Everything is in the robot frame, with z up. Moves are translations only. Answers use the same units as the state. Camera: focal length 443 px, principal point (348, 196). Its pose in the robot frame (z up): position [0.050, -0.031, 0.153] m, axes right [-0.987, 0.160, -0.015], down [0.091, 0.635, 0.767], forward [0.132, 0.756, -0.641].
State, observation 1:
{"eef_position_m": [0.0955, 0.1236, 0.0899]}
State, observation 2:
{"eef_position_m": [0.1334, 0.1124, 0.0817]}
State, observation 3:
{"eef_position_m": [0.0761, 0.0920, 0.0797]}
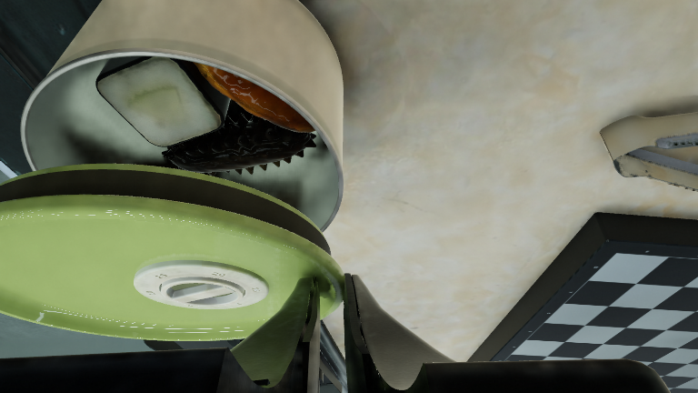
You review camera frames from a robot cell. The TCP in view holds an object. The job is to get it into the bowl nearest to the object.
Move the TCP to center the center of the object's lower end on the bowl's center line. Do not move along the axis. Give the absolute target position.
[0.0757, 0.0915, 0.0797]
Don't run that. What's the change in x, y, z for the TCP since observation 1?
[-0.0194, -0.0316, -0.0102]
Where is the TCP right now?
[0.0761, 0.0920, 0.0797]
